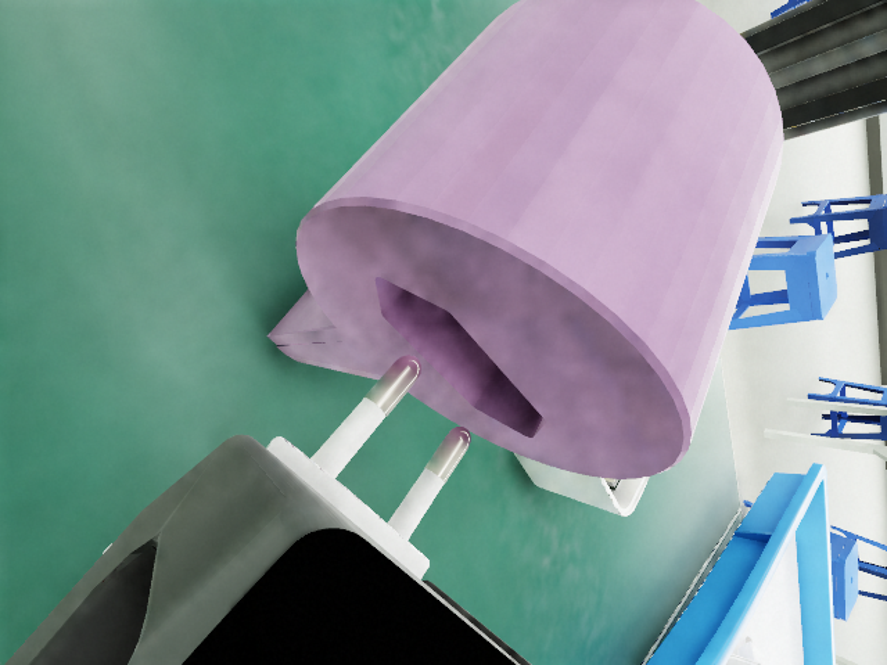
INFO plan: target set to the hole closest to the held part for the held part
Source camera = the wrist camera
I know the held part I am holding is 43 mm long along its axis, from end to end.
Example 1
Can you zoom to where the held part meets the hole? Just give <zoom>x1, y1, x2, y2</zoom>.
<zoom>300, 150, 670, 520</zoom>
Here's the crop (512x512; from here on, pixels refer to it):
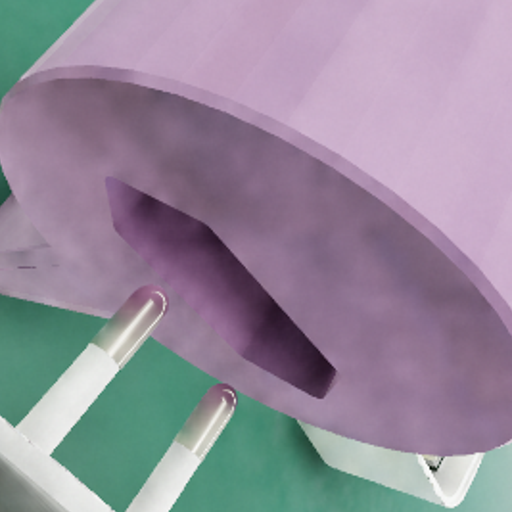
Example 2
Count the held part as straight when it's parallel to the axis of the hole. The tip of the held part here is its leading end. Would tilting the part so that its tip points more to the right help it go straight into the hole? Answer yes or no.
no
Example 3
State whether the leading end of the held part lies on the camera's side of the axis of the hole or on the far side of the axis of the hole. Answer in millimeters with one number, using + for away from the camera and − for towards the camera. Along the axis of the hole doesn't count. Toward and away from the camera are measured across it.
+8.5
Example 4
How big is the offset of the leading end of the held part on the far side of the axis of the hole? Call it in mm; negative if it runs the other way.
+8.5
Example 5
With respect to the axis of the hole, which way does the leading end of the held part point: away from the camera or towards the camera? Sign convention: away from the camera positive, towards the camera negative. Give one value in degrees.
+1
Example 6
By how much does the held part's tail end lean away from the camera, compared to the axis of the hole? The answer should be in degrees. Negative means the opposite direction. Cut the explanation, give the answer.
-1
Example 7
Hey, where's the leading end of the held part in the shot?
(198, 341)
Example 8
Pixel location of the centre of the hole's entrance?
(227, 302)
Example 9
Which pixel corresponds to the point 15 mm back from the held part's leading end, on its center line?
(112, 457)
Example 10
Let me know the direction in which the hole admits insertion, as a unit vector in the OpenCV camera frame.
[0.51, -0.76, 0.40]
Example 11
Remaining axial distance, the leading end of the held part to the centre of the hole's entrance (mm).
2.4 mm
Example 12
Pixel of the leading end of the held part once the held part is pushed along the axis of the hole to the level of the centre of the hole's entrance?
(209, 324)
